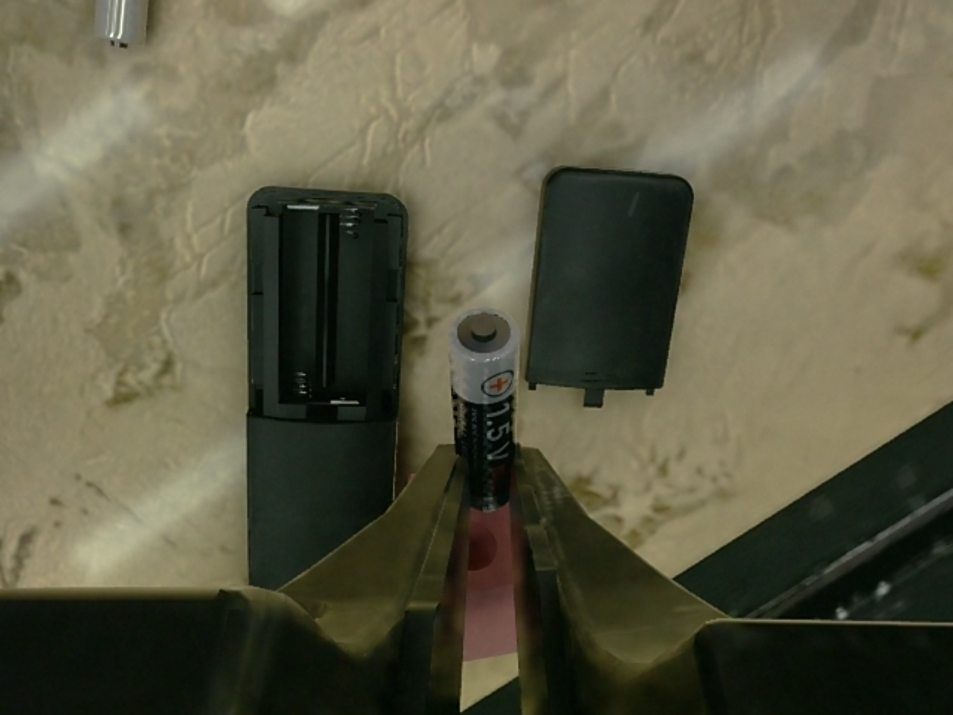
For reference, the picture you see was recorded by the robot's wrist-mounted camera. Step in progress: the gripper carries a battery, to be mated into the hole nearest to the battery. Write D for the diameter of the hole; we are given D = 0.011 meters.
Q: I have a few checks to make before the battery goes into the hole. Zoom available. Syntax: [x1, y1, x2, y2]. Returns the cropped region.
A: [330, 330, 650, 650]
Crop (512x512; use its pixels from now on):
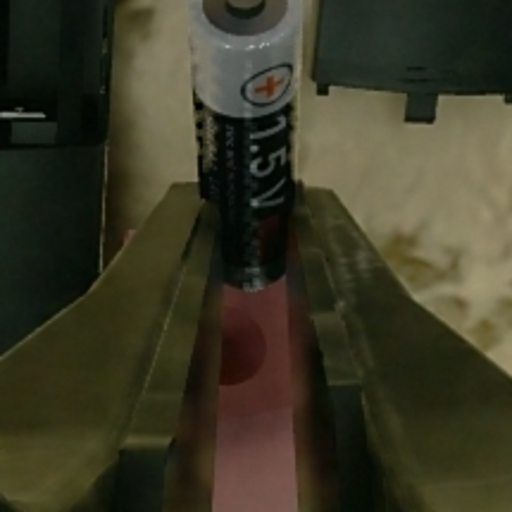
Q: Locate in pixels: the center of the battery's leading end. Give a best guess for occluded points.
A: x=248, y=251
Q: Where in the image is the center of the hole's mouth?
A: x=223, y=345
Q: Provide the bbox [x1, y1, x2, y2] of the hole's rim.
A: [180, 306, 266, 385]
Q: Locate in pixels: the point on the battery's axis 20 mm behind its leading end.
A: x=247, y=151
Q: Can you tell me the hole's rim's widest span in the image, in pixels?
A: 87
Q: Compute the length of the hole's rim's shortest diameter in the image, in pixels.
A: 78
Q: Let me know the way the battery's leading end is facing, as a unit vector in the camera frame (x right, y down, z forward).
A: [0.02, 0.63, 0.78]
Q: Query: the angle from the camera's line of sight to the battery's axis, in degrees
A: 30.1
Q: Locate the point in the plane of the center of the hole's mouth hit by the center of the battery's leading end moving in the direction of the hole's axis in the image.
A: x=222, y=347
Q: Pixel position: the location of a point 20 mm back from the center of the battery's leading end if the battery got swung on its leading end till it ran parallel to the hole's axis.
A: x=275, y=149
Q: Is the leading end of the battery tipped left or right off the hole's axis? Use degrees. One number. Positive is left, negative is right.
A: -8.0
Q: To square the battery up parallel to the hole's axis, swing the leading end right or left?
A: Left
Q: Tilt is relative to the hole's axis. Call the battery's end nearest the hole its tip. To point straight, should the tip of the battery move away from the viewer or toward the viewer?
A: toward
